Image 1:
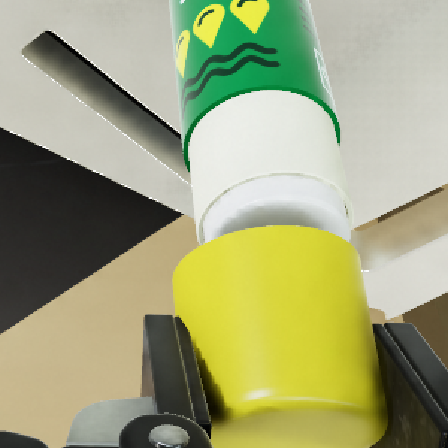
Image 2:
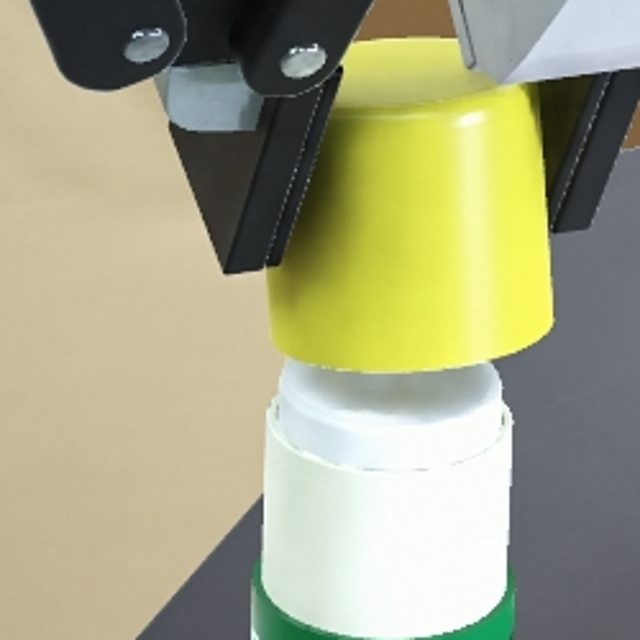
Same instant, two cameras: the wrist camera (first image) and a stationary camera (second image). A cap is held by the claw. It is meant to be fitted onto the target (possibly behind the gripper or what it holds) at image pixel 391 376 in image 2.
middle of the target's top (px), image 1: x=278, y=248
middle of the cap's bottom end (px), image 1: x=265, y=273
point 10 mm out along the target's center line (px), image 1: x=285, y=294
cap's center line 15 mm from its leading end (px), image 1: x=275, y=355
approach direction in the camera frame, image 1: [0.01, -0.75, 0.66]
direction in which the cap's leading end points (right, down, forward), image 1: [-0.02, -0.86, 0.51]
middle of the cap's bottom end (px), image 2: x=411, y=329
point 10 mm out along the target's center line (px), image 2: x=394, y=294
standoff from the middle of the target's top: 4.9 mm
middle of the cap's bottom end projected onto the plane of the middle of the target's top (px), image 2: x=410, y=368
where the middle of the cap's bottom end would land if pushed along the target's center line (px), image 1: x=261, y=252

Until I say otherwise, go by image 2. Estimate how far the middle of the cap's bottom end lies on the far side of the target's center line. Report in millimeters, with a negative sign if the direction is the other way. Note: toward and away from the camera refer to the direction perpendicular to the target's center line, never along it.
1.9

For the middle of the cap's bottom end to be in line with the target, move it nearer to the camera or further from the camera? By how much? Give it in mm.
1.9 mm nearer

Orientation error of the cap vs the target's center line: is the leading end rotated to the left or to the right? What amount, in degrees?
6 deg right

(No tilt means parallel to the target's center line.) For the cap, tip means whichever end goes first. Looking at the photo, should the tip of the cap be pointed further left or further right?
It should be pointed further left.

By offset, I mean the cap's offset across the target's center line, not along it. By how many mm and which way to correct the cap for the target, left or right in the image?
2.1 mm left

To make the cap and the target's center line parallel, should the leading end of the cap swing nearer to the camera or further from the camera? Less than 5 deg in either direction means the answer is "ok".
further

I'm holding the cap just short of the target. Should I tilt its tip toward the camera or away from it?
Away from the camera.

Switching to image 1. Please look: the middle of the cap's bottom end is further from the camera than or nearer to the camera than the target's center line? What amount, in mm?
0.2 mm further
